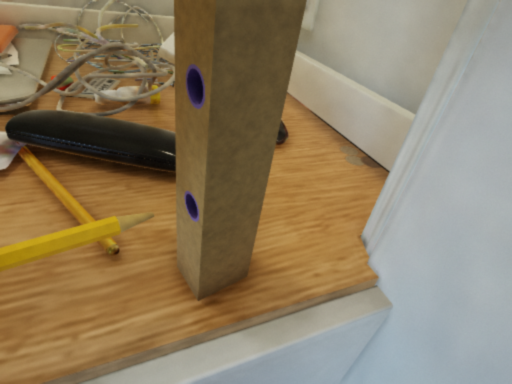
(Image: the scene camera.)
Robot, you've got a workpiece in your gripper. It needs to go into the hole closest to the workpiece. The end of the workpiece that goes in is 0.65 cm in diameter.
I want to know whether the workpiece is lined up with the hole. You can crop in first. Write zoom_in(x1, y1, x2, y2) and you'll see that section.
zoom_in(80, 150, 220, 290)
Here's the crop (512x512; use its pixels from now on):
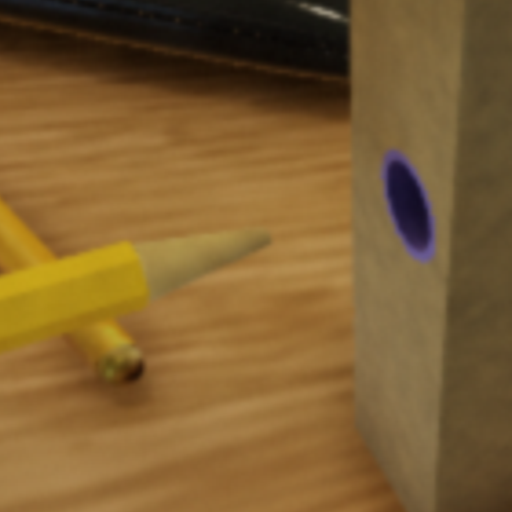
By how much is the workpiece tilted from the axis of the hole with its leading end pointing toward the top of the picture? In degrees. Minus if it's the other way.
-1
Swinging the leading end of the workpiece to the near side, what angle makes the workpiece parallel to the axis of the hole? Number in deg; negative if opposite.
1
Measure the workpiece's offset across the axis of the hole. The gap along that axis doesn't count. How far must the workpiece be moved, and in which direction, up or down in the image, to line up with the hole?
1.7 mm down
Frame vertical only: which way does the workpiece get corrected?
Toward the bottom
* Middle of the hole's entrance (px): (407, 206)
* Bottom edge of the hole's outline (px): (422, 252)
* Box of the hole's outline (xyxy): [386, 159, 430, 252]
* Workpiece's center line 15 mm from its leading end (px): (134, 274)
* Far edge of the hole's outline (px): (392, 210)
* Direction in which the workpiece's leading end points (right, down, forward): [0.79, -0.25, 0.56]
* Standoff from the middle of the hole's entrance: 18.0 mm
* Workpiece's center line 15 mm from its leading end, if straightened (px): (134, 276)
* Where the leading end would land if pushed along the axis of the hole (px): (408, 192)
